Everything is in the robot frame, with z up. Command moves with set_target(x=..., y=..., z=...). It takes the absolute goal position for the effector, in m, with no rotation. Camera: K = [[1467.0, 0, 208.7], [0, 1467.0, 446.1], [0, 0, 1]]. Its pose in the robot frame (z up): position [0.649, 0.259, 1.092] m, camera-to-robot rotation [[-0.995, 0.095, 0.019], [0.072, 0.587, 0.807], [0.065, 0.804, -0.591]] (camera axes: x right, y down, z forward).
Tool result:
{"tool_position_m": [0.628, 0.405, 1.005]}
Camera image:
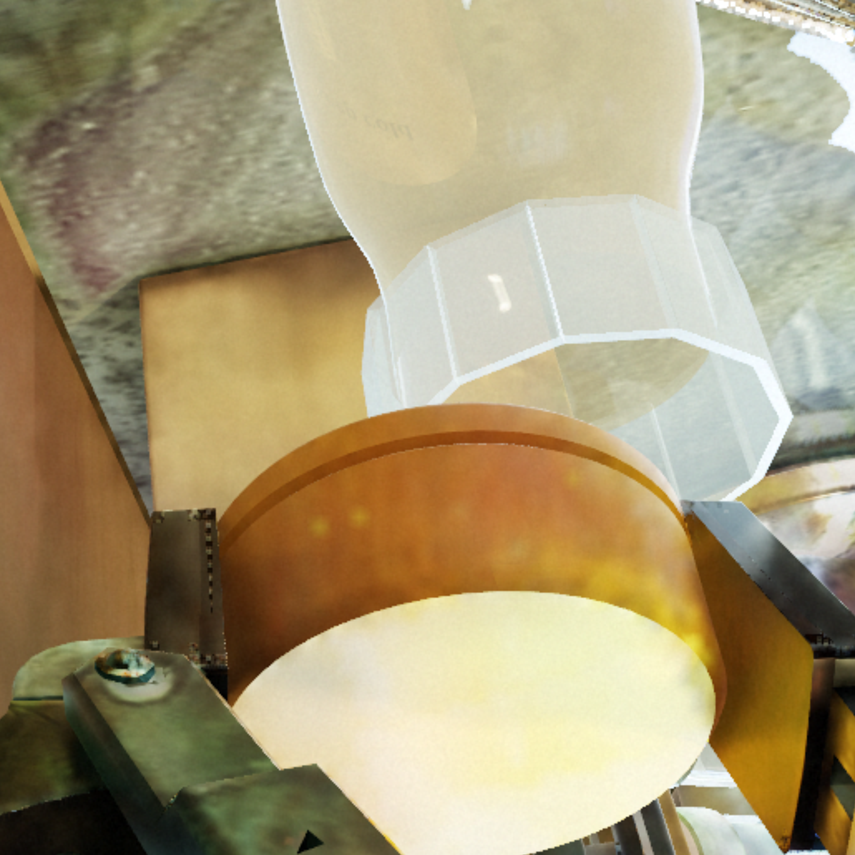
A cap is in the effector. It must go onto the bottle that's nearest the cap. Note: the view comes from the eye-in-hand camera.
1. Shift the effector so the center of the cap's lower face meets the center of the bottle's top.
set_target(x=0.609, y=0.405, z=0.993)
